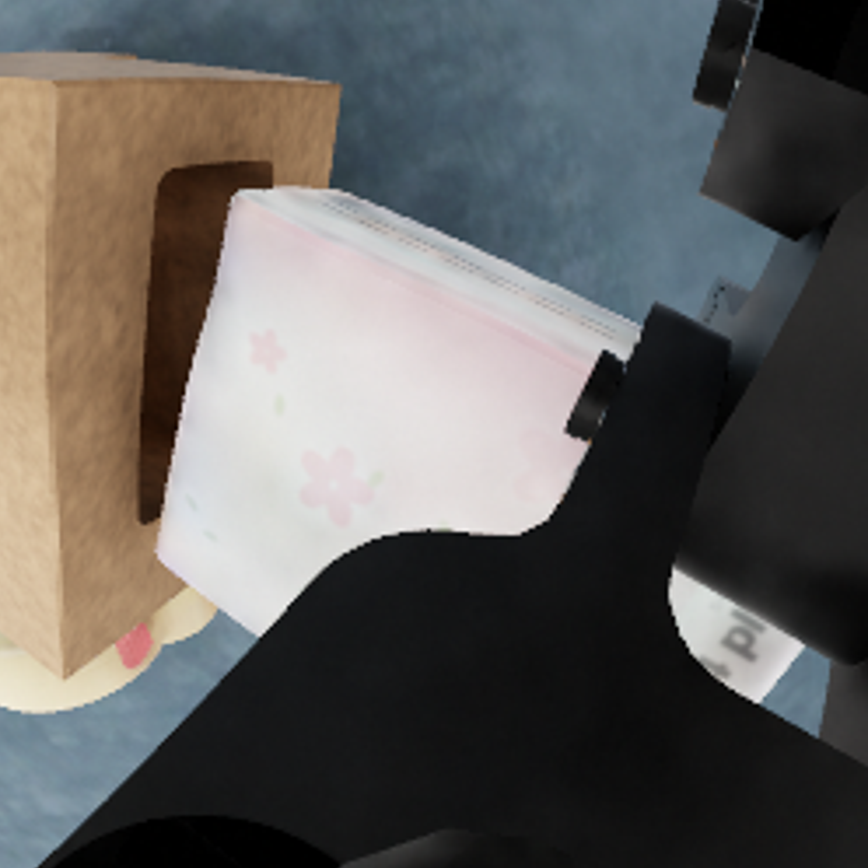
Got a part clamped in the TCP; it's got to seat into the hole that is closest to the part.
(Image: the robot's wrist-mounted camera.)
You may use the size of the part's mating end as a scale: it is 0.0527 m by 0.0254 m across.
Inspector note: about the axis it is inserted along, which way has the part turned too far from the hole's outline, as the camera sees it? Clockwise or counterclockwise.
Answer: clockwise

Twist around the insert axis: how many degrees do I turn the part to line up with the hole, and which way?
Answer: 3°, counterclockwise

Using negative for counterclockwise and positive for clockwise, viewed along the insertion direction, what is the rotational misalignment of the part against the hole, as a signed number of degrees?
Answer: +3°

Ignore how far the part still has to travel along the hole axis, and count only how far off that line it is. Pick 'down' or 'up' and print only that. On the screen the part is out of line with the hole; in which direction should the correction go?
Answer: up

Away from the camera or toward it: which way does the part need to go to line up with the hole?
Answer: away

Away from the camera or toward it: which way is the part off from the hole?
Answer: toward

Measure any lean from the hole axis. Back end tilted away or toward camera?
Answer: away

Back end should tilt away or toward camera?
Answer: toward

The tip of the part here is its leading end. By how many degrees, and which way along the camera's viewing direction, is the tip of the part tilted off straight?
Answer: 2° toward the camera

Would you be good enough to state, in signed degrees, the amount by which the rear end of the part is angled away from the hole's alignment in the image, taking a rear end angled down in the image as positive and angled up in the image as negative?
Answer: +7°

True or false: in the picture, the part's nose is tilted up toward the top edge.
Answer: True
